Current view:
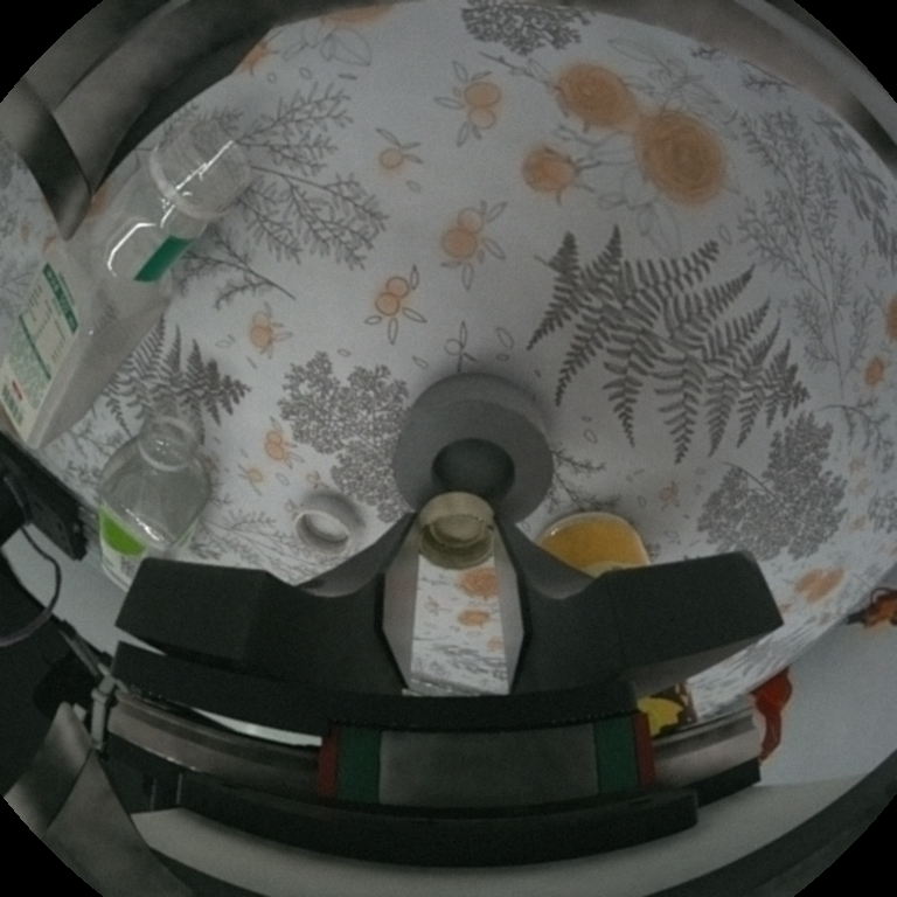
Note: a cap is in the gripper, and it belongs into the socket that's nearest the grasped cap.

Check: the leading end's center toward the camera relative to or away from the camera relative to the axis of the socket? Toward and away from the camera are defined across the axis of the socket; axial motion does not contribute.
away

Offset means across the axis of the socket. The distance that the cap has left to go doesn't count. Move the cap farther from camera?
No

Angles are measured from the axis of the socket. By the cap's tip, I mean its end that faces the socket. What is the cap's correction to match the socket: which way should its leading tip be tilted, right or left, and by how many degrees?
Right, 3 degrees

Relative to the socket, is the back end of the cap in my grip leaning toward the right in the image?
Yes

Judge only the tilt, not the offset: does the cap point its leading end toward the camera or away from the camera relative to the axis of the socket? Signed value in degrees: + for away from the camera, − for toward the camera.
0
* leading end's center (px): [457, 521]
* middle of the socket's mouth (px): [472, 475]
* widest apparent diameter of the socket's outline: 85 px
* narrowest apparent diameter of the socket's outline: 70 px
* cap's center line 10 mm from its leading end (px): [457, 538]
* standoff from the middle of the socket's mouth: 5.5 mm
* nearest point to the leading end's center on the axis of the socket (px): [472, 483]
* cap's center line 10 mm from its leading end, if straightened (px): [455, 538]
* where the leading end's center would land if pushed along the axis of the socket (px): [458, 512]
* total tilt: 3 degrees
